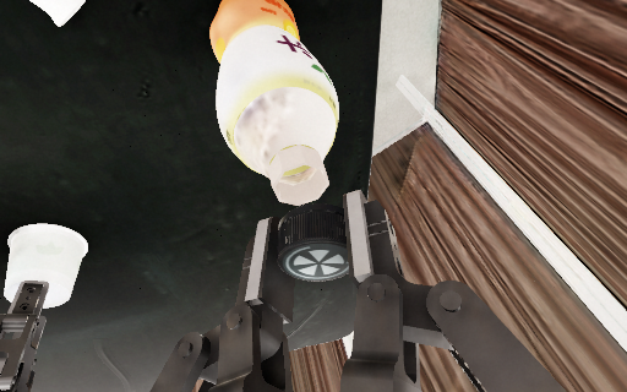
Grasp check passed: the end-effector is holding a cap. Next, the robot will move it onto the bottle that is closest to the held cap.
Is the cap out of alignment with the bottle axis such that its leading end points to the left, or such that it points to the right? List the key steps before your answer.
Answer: Leading end at (317, 228)
10 mm back along its center line: (318, 249)
If it were straight, that would be at (324, 247)
The difference has a component of 5.8 px to the left
At about 2.59 px/mm, that's 5.8 / 2.59 = 2.2 mm
Its back end leans asin(2.2 / 10) = 13° that way, so its leading end points to the right
So: right
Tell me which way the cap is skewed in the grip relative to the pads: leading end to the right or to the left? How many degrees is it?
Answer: 0°
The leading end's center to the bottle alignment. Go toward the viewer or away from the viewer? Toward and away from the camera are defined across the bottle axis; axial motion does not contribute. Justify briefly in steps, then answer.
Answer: Leading end at (317, 228), bottle at (301, 185)
Gap along the axis ≈ 20.9 mm
Pushed straight on, it lands at (306, 192)
Its miss has a component of 8.2 px away from the viewer
Scale that way ≈ 1.57 px/mm
Offset = 8.2 / 1.57 = 5.2 mm
So: toward
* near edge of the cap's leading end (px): (309, 203)
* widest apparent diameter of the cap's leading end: 78 px
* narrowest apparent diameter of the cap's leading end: 46 px
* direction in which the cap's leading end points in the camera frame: [-0.02, -0.75, 0.66]
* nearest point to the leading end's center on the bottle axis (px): (312, 221)
